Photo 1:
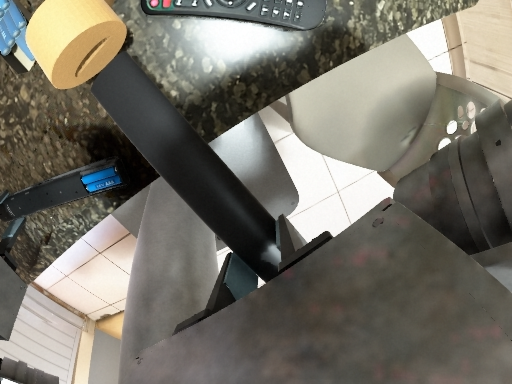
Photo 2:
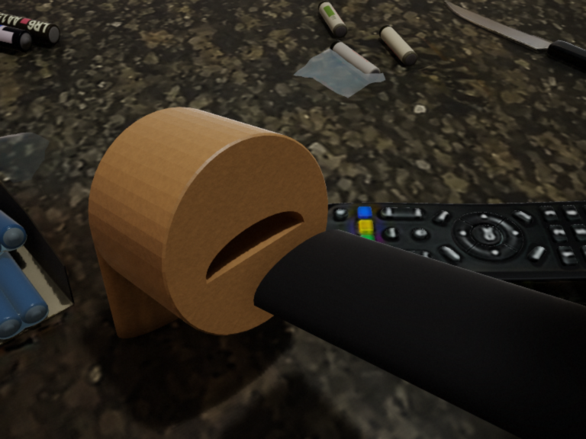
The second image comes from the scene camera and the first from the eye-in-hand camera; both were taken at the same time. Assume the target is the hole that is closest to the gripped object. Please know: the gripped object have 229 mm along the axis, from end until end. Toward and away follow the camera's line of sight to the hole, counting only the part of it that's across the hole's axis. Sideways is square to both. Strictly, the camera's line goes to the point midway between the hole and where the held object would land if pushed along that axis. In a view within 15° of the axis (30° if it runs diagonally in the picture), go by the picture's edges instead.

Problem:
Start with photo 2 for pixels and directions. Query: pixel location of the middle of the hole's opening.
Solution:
(255, 238)
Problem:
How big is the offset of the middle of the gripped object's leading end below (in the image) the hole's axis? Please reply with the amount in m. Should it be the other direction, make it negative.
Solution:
-0.0007
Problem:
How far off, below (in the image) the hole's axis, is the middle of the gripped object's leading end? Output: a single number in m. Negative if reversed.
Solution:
-0.0007
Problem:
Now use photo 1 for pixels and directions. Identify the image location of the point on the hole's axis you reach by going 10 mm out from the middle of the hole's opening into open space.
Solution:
(97, 65)
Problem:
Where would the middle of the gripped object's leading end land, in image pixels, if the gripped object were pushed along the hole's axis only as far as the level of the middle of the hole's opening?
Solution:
(91, 54)
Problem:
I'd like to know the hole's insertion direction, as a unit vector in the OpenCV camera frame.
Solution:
[-0.61, -0.73, -0.31]
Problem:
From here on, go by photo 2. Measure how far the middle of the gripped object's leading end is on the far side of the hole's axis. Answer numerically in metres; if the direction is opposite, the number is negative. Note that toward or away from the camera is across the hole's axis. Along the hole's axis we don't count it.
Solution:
0.0015
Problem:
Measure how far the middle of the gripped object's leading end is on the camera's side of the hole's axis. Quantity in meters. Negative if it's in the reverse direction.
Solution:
-0.0015
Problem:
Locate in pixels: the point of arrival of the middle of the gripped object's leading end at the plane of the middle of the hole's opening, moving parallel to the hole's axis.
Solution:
(259, 237)
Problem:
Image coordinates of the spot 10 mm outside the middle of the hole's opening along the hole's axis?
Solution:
(277, 249)
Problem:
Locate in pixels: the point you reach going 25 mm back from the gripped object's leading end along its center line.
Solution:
(369, 282)
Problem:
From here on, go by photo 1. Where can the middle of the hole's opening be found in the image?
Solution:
(89, 56)
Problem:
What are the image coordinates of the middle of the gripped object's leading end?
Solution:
(104, 71)
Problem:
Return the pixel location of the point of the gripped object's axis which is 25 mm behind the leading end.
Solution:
(124, 95)
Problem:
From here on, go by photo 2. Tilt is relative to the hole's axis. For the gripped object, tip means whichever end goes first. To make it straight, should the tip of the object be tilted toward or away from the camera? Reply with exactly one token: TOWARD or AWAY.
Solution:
TOWARD
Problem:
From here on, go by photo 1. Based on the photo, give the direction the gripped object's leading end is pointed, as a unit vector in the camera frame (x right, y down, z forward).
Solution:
[-0.64, -0.73, -0.23]
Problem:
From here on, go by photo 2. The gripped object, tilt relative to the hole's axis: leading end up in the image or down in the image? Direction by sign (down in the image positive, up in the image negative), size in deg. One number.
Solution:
5
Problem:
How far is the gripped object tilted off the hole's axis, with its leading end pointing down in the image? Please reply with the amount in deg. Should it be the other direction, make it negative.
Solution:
5
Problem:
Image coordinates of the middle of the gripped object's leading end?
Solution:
(300, 257)
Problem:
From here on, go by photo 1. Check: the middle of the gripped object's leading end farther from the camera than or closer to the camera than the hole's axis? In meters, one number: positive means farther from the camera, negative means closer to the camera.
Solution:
0.0000
